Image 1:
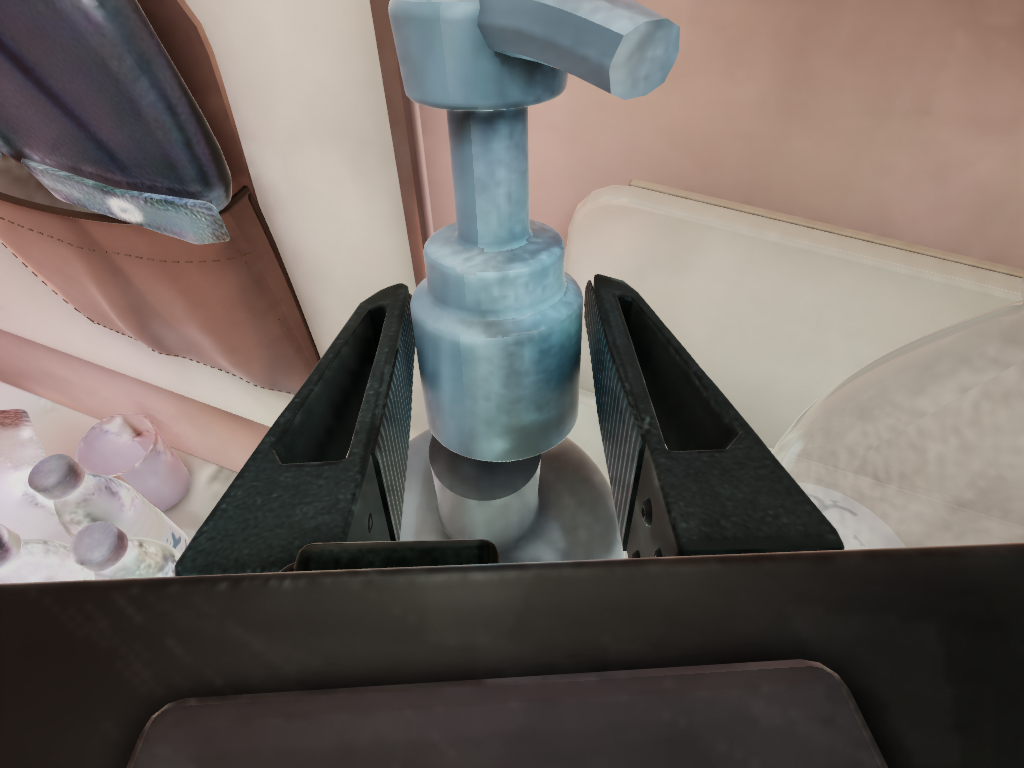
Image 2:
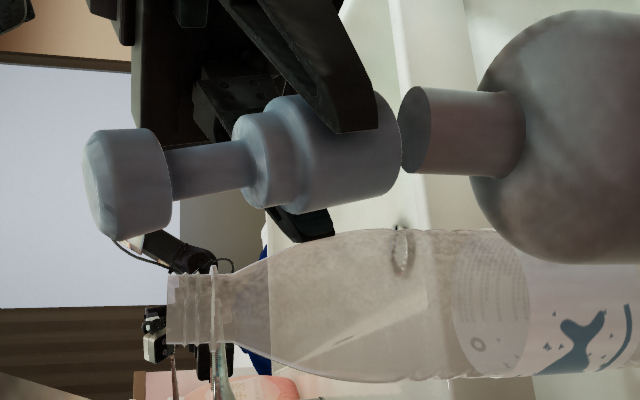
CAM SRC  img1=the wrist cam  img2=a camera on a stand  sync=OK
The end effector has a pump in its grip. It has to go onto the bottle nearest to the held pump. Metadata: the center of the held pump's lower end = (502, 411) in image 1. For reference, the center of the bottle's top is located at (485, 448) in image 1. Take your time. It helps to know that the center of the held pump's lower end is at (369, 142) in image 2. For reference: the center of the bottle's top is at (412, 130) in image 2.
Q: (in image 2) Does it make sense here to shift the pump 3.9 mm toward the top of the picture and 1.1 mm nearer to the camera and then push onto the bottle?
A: Not yet. Swing the pump's tail end 10 deg toward the top of the picture and 15 deg further from the camera, pivoting on its leading end. Then make that move, and slide it straight on.
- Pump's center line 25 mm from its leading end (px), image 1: (496, 298)
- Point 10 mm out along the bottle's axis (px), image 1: (483, 423)
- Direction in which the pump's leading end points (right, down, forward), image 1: [0.03, 0.80, 0.60]
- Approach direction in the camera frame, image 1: [-0.01, 0.58, 0.81]
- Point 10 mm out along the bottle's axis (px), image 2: (377, 128)
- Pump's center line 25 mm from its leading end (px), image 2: (287, 156)
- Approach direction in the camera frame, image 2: [0.97, 0.02, 0.26]
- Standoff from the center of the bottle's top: 11.6 mm
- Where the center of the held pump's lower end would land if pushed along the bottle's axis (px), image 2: (409, 144)
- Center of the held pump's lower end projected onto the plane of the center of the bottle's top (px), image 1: (502, 441)
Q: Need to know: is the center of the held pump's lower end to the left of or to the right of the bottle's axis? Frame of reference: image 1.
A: Right
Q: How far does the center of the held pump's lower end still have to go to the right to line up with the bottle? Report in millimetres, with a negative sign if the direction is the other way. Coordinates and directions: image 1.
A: -3.7
